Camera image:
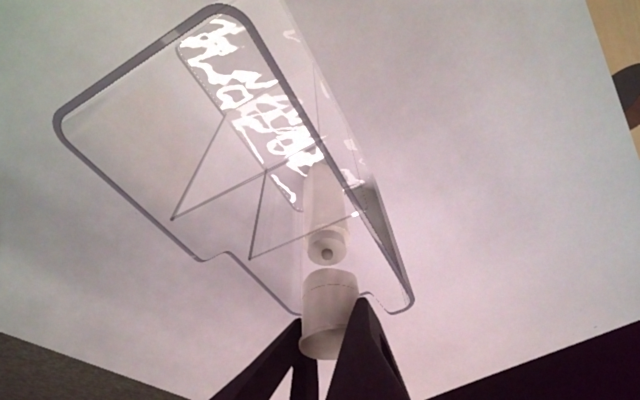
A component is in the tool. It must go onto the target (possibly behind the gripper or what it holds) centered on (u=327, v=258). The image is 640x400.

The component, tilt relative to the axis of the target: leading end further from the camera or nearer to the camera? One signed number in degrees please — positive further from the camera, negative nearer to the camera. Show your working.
Leading end at (329, 284)
20 mm back along its center line: (333, 329)
If it were straight, that would be at (332, 326)
The difference has a component of 3.1 px further from the camera
At about 1.49 px/mm, that's 3.1 / 1.49 = 2.1 mm
Its rear end leans asin(2.1 / 20) = 6° that way, so its leading end points nearer to the camera
Answer: -6
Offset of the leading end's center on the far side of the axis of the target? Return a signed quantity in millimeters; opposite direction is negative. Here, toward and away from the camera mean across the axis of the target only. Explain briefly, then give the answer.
Leading end at (329, 284), target at (327, 258)
Gap along the axis ≈ 17.8 mm
Pushed straight on, it lands at (326, 254)
Its miss has a component of 4.1 px nearer to the camera
Scale that way ≈ 1.47 px/mm
Offset = 4.1 / 1.47 = 2.8 mm
Answer: -2.8
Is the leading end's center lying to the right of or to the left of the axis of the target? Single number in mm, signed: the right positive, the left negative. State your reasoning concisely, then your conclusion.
Leading end at (329, 284), target at (327, 258)
Gap along the axis ≈ 17.8 mm
Pushed straight on, it lands at (326, 254)
Its miss has a component of 0.4 px to the left
Scale that way ≈ 2.1 px/mm
Offset = 0.4 / 2.1 = 0.2 mm
Answer: -0.2
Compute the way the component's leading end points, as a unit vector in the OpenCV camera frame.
[-0.06, -0.67, 0.74]
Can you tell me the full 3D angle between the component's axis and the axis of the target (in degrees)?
6°
